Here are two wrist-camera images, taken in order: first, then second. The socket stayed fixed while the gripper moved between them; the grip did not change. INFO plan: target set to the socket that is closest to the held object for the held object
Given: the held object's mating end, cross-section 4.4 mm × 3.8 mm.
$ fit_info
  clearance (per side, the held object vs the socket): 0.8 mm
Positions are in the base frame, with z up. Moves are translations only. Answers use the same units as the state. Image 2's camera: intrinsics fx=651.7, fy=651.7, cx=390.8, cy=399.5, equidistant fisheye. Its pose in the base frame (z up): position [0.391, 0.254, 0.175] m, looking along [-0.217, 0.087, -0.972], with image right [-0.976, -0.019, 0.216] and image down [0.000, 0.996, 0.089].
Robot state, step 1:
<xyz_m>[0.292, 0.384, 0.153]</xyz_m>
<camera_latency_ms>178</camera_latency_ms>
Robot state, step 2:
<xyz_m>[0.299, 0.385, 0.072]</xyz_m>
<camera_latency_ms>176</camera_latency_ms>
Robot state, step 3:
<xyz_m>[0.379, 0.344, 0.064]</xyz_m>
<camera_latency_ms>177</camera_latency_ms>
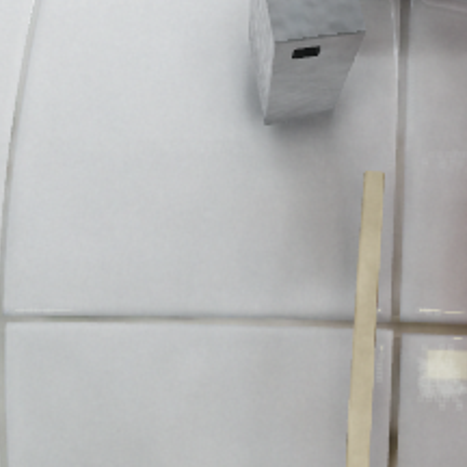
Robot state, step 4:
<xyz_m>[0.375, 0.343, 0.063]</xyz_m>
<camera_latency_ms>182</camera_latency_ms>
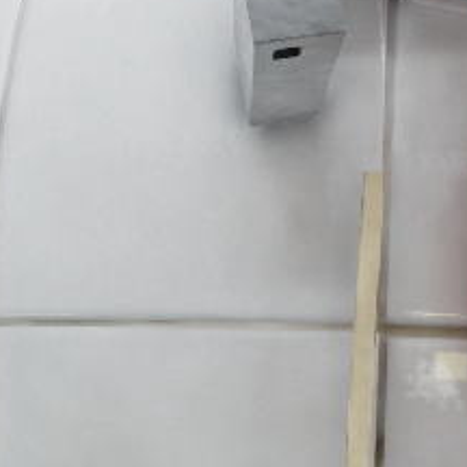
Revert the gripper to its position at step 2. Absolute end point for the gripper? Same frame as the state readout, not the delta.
[0.299, 0.385, 0.072]
